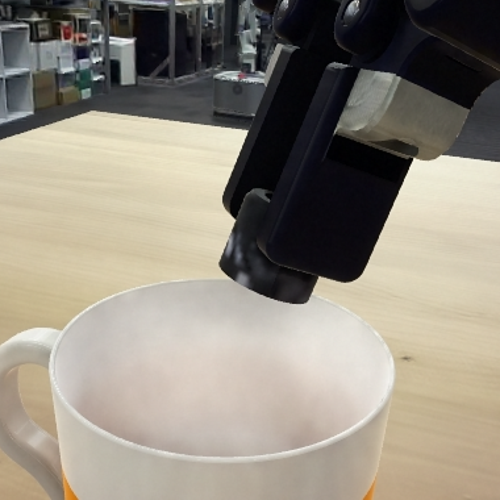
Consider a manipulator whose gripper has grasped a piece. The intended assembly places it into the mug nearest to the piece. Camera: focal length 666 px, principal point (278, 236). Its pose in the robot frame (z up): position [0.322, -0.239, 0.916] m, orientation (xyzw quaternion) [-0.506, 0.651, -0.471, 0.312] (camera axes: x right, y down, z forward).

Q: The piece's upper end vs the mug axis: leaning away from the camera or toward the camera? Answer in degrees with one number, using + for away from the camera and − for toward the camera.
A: 8

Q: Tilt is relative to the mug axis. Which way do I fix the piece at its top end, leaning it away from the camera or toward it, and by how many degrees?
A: Toward the camera, 8°

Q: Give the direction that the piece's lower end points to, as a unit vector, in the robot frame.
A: [-0.03, 0.34, -0.94]

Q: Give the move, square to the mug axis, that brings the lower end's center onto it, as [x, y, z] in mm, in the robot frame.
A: [-0.6, 7.6, 0.0]

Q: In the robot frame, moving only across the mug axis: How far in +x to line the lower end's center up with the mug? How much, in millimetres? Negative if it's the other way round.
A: -0.6

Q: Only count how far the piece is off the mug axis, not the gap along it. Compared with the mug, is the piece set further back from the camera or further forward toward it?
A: Further back

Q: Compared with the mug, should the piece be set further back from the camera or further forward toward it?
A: Further forward

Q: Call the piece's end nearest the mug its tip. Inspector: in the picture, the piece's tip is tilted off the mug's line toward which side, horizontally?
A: Left
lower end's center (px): (264, 280)
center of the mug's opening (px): (226, 348)
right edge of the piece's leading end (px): (309, 297)
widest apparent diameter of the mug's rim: 335 px
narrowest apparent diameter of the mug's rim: 178 px
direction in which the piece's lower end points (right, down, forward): [-0.38, 0.90, 0.21]
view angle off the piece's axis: 74°

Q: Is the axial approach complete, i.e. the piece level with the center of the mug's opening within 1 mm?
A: no
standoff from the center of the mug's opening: 15.3 mm
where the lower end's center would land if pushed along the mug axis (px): (259, 344)
